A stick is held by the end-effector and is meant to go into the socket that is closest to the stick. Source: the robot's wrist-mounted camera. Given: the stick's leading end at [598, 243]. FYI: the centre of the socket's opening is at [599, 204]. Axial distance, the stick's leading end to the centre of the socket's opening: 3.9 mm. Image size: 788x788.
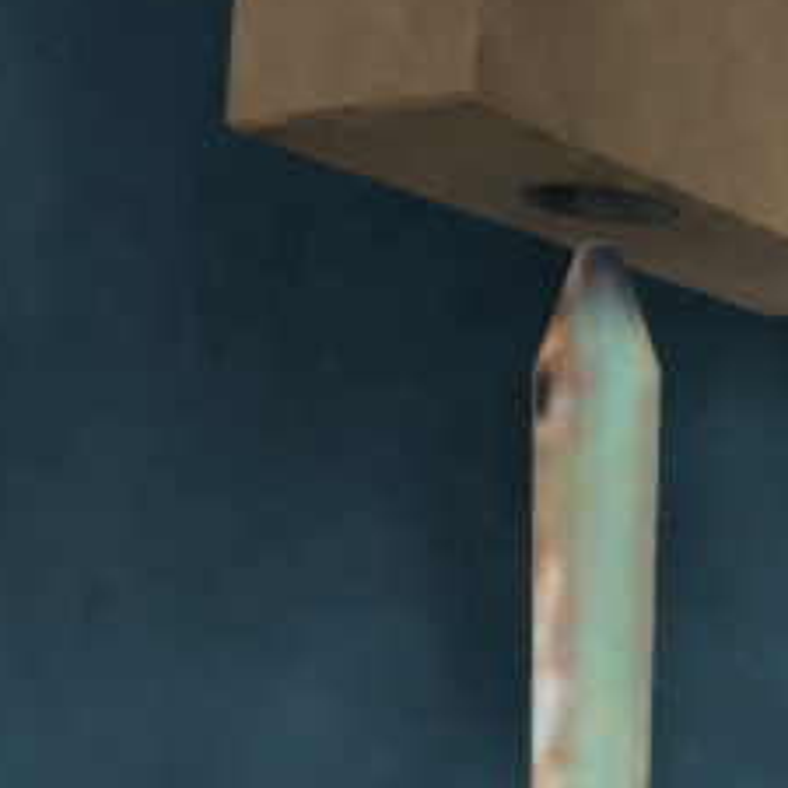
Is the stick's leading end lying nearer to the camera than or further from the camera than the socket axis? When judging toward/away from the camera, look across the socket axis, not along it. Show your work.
Leading end at [598, 243], socket at [599, 204]
Gap along the axis ≈ 3.9 mm
Pushed straight in, it lands at [604, 198]
Its miss has a component of 6.2 px nearer to the camera
Scale that way ≈ 2.36 px/mm
Offset = 6.2 / 2.36 = 2.6 mm
=> Nearer
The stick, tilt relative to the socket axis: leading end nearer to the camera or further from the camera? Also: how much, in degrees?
3° nearer
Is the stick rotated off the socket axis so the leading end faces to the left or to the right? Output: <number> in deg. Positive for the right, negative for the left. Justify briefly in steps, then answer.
Leading end at [598, 243]
30 mm back along its center line: [593, 569]
If it were straight, that would be at [561, 568]
The difference has a component of 32.1 px to the right
At about 10.28 px/mm, that's 32.1 / 10.28 = 3.1 mm
Its rear end leans asin(3.1 / 30) = 6° that way, so its leading end points to the left
=> -6
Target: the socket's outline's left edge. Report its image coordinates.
[527, 194]
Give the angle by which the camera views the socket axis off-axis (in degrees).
78
